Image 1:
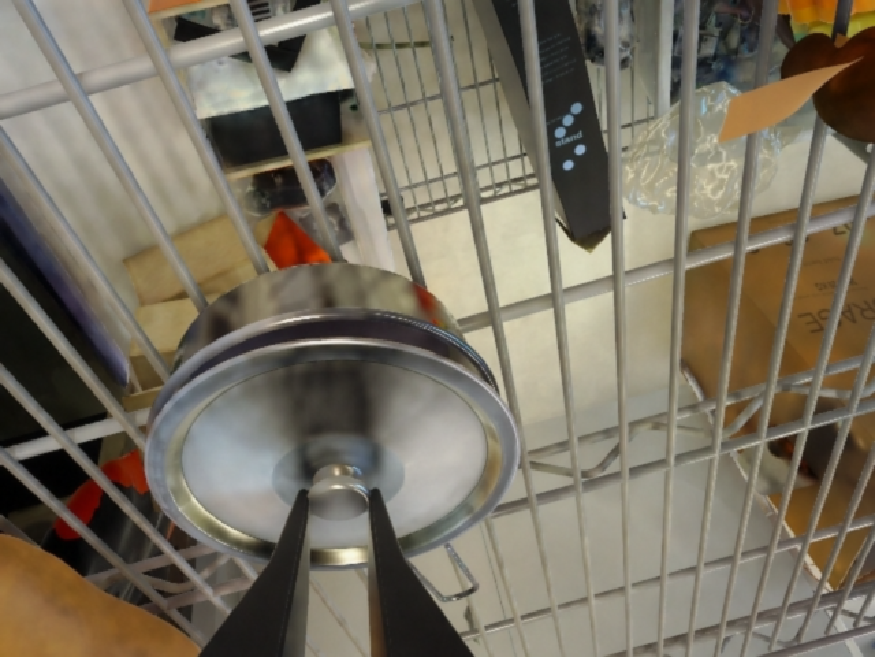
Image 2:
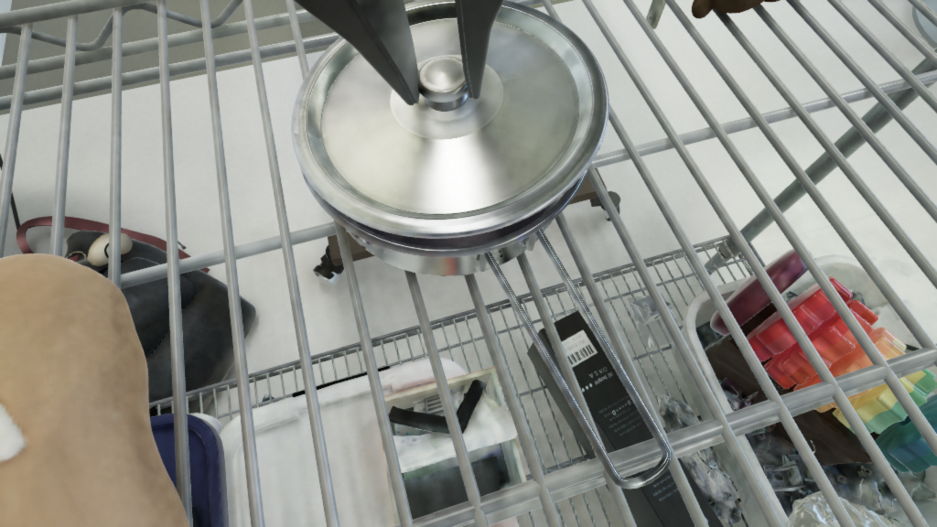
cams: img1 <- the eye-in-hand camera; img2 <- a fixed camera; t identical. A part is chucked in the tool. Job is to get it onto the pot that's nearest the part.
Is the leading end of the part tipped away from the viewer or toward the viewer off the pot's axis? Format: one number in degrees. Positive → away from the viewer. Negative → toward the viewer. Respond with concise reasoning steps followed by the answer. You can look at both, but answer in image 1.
If it were straight, the part would be seen about 53° from end-on
It's seen about 53° from end-on
Its rear end leans 53 - 53 = 0°
=> 0
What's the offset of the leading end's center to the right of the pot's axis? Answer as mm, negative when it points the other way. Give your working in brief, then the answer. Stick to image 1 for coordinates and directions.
Leading end at (338, 464), pot at (332, 445)
Gap along the axis ≈ 7.0 mm
Pushed straight on, it lands at (336, 444)
Its miss has a component of 4.0 px to the right
Scale that way ≈ 3.61 px/mm
Offset = 4.0 / 3.61 = 1.1 mm
=> 1.1
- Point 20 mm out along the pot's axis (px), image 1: (339, 506)
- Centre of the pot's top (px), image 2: (445, 123)
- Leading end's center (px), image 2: (448, 106)
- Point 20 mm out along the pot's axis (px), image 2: (443, 75)
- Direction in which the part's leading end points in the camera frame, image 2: [0.08, 0.44, 0.89]
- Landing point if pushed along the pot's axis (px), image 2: (448, 122)
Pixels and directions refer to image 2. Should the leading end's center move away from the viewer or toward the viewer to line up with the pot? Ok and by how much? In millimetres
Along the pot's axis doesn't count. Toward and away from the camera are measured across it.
0.3 mm toward
